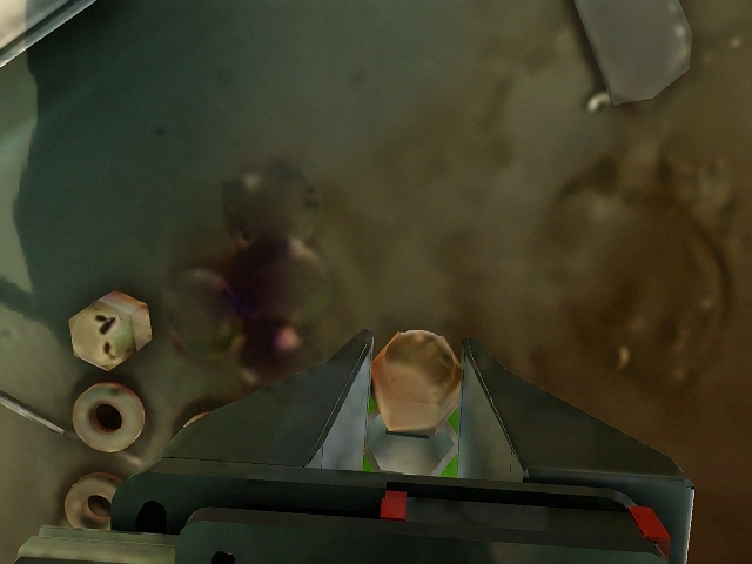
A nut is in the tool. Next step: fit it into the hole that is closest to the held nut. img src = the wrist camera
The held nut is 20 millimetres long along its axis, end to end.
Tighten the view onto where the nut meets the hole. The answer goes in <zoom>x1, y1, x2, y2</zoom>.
<zoom>250, 270, 520, 540</zoom>
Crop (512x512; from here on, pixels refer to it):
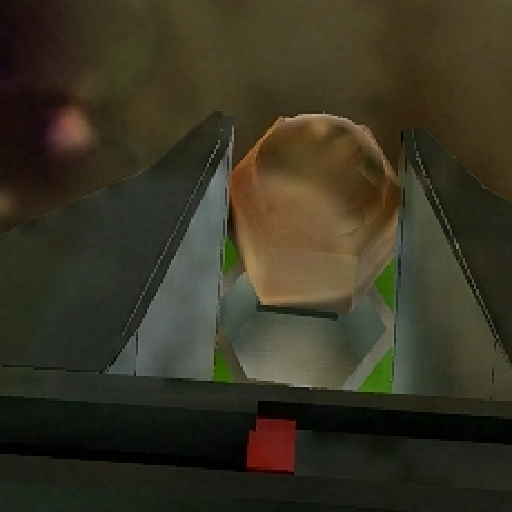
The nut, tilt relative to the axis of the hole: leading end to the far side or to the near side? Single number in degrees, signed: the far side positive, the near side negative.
8
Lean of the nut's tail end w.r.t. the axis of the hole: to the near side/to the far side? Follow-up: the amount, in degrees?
8° to the near side
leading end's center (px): (310, 249)
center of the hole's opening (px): (299, 318)
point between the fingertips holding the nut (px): (313, 239)
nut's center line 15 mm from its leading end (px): (319, 178)
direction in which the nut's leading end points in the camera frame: [-0.02, 0.63, 0.78]
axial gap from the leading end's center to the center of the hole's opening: 13.7 mm
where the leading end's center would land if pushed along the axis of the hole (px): (301, 320)
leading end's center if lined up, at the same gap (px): (308, 248)
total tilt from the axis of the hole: 8°
